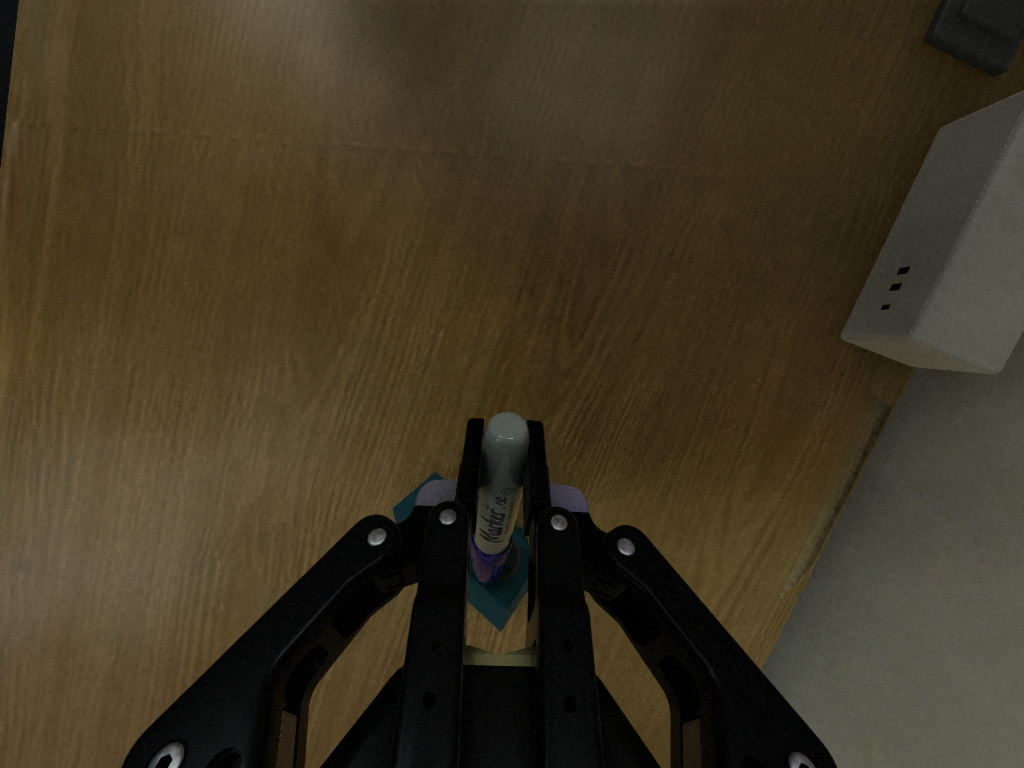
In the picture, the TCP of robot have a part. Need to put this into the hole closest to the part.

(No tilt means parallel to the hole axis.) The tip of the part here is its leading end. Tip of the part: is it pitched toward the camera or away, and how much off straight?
Away, 2°

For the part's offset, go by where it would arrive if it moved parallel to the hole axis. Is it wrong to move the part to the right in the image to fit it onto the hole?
No

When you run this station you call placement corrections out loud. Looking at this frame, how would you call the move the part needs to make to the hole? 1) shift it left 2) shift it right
2

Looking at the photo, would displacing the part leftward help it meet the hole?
No

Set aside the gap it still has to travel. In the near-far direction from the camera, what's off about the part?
It's too near the camera.

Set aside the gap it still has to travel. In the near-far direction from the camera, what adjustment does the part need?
Move it farther from the camera.
